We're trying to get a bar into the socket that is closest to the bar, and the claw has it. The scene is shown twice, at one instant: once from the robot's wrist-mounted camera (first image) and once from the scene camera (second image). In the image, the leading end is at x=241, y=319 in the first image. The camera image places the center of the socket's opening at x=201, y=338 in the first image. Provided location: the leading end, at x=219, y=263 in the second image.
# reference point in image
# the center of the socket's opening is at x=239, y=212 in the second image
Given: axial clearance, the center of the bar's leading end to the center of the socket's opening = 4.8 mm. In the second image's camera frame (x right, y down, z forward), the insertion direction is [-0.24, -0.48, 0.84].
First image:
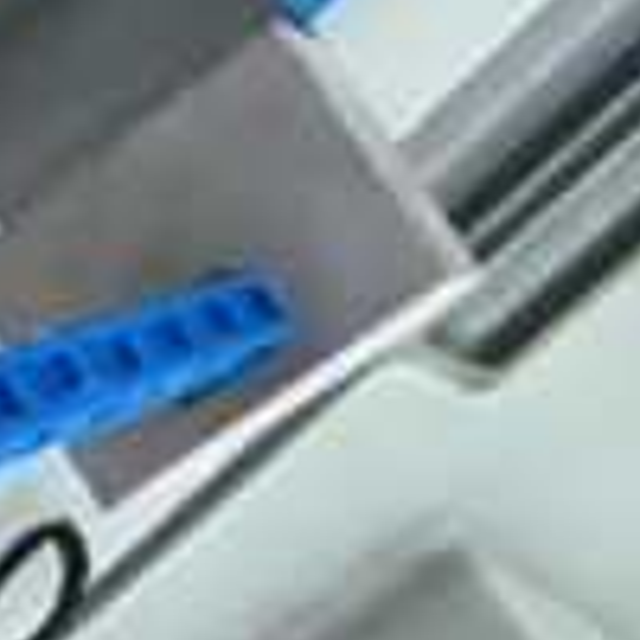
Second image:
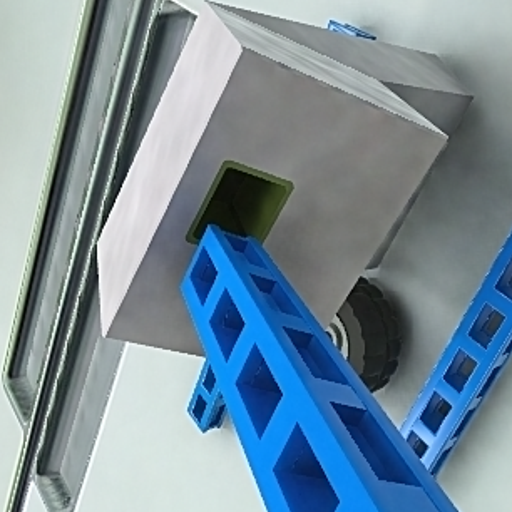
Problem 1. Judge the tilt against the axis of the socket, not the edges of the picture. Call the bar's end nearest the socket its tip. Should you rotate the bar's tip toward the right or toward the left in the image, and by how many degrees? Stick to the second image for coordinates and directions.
Toward the right, 5°
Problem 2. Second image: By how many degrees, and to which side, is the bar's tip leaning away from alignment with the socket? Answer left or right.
5 degrees, left
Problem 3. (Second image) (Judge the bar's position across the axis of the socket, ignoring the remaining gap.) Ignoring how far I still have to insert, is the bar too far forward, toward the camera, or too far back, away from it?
It's too far back.
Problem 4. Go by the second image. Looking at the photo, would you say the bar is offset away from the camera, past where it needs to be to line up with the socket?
Yes
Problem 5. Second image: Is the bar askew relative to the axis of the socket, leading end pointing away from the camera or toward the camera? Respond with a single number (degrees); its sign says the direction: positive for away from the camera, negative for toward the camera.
9
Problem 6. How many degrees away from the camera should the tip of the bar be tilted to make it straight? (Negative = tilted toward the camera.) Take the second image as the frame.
-9°
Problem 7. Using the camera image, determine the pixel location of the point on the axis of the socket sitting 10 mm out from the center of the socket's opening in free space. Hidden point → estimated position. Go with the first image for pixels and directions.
x=176, y=340
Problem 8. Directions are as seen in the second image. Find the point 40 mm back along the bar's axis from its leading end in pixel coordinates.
x=341, y=484
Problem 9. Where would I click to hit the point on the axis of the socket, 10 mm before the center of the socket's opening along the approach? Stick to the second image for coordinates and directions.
x=257, y=252
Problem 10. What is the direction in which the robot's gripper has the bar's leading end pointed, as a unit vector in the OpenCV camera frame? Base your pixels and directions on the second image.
[-0.28, -0.32, 0.90]
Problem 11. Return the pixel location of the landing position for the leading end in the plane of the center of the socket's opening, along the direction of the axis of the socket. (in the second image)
x=212, y=244
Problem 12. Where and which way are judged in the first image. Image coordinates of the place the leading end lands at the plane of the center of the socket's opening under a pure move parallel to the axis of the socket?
x=252, y=318
